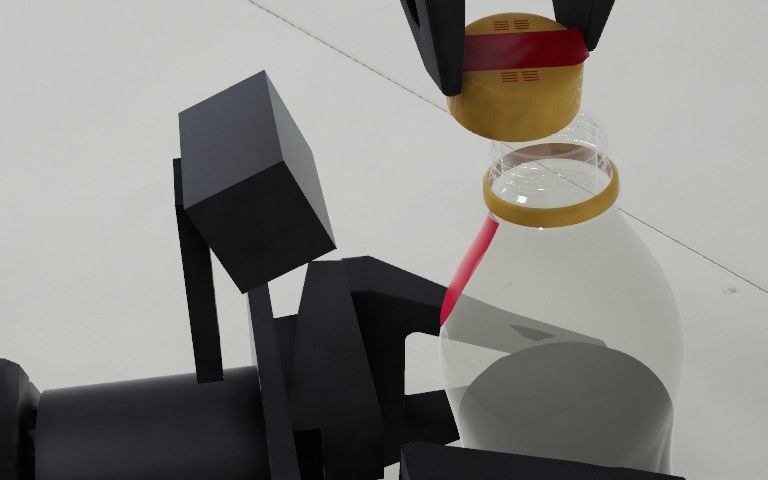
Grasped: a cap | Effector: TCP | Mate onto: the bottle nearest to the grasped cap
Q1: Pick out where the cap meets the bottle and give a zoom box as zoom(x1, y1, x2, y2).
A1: zoom(380, 0, 660, 280)
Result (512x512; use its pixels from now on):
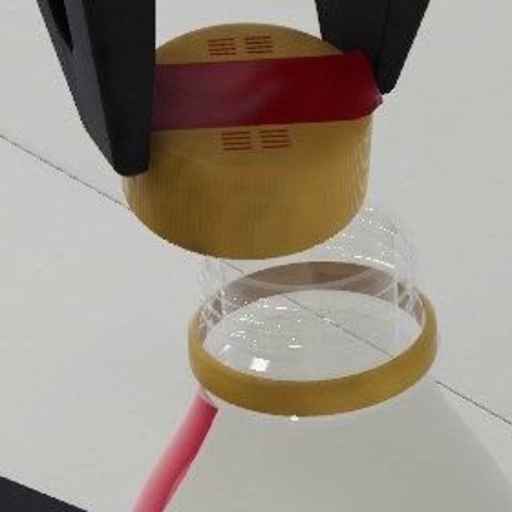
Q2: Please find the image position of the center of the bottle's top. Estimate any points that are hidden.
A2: (305, 238)
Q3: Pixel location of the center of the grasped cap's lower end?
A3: (243, 176)
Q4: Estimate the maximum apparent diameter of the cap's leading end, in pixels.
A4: 246 px
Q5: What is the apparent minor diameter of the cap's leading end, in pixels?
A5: 160 px
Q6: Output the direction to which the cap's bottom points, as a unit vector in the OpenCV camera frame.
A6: [0.05, 0.67, 0.74]
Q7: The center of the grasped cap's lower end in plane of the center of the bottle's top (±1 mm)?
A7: No
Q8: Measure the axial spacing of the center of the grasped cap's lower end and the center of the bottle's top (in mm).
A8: 8.1 mm
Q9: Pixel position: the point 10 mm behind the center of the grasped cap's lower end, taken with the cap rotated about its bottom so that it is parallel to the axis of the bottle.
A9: (237, 101)
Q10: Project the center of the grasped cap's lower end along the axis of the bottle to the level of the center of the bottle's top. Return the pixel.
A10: (248, 234)
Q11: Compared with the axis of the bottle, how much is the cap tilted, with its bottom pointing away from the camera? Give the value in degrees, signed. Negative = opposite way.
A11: 13
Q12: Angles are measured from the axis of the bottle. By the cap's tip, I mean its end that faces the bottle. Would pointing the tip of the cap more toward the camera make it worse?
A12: No
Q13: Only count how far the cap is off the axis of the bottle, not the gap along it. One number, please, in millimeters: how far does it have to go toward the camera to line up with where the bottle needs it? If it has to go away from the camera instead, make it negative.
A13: +2.1 mm
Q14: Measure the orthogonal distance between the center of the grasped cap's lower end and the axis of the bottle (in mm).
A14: 7.1 mm
